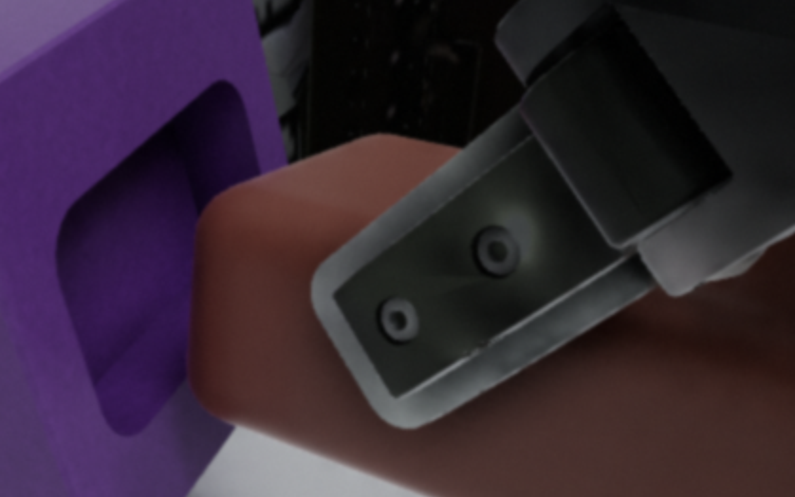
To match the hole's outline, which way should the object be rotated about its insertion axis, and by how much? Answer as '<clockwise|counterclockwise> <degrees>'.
counterclockwise 14
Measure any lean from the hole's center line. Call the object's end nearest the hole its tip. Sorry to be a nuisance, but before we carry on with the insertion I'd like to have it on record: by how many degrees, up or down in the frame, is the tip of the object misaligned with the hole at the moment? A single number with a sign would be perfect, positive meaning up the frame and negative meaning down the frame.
+13°
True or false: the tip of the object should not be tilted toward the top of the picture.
True
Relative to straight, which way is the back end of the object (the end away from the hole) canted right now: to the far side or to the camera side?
Camera side
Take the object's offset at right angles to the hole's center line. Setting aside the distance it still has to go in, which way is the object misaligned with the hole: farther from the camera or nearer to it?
Farther
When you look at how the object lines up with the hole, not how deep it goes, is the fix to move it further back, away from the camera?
No
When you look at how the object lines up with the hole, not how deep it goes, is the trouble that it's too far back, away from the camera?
Yes
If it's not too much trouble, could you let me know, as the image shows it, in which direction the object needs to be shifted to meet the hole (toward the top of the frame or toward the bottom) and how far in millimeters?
Toward the top of the frame, 1.0 mm
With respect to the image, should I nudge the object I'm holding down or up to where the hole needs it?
up
